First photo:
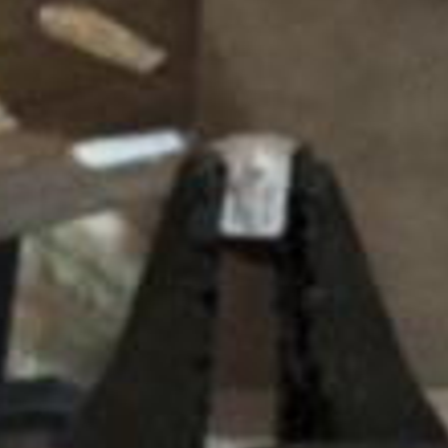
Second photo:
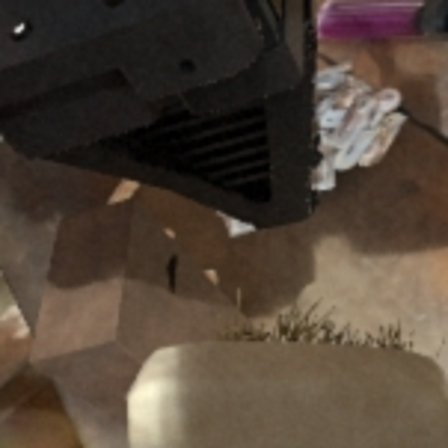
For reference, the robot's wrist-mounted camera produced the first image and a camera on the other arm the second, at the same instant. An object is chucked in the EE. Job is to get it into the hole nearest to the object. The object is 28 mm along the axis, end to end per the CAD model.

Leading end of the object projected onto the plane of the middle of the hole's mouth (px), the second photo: (156, 246)
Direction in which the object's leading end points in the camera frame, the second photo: [-0.88, 0.31, 0.36]
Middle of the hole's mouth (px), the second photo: (171, 270)
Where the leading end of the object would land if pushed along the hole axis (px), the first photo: (240, 303)

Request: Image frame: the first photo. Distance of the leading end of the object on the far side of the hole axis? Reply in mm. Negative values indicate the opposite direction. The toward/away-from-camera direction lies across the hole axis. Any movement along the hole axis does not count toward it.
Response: -9
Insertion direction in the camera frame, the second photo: [-0.92, 0.26, 0.30]

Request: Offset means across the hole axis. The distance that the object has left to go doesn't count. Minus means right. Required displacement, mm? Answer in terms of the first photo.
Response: -2 mm

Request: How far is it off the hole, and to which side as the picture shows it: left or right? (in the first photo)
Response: 2 mm to the left
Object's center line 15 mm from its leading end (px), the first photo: (252, 186)
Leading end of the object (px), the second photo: (231, 224)
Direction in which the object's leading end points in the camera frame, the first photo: [0.00, 0.46, 0.89]
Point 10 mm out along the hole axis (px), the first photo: (266, 221)
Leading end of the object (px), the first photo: (248, 232)
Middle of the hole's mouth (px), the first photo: (262, 251)

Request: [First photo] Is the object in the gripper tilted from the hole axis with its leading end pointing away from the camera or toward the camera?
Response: Away
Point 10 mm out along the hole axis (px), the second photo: (201, 262)
